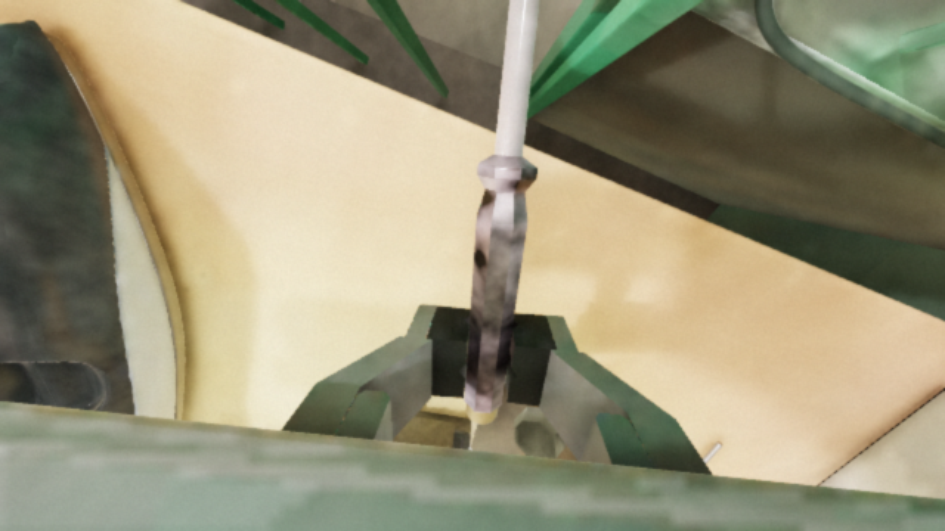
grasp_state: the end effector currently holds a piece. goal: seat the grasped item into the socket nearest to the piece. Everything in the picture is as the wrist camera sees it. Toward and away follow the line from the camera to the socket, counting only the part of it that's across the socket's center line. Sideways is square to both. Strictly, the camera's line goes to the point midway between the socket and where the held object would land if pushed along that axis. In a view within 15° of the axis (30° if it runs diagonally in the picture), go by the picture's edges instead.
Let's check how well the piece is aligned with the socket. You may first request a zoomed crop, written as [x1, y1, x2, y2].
[380, 250, 640, 510]
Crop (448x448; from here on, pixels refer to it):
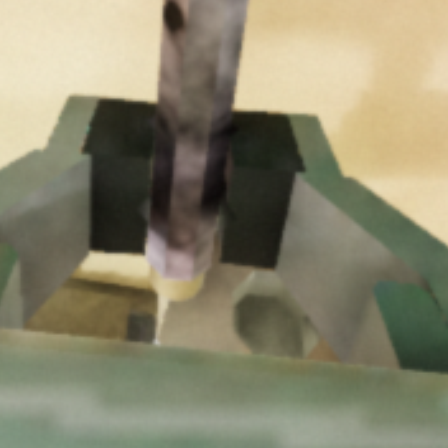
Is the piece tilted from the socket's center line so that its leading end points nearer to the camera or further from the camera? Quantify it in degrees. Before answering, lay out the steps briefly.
If it were straight, the piece would be seen about 19° from end-on
It's seen about 39° from end-on
Its rear end leans 39 - 19 = 20° further from the camera, so its leading end points nearer to the camera
So: 20° nearer
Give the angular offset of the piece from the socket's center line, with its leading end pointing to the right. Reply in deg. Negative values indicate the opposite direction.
+5
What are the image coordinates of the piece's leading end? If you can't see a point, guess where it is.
(175, 277)
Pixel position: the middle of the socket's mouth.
(275, 315)
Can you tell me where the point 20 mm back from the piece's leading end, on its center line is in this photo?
(184, 193)
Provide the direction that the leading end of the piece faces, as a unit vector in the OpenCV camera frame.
[-0.06, 0.91, 0.41]
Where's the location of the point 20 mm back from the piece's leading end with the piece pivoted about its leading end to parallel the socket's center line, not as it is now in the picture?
(180, 229)
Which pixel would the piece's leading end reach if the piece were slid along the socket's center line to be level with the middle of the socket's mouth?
(175, 282)
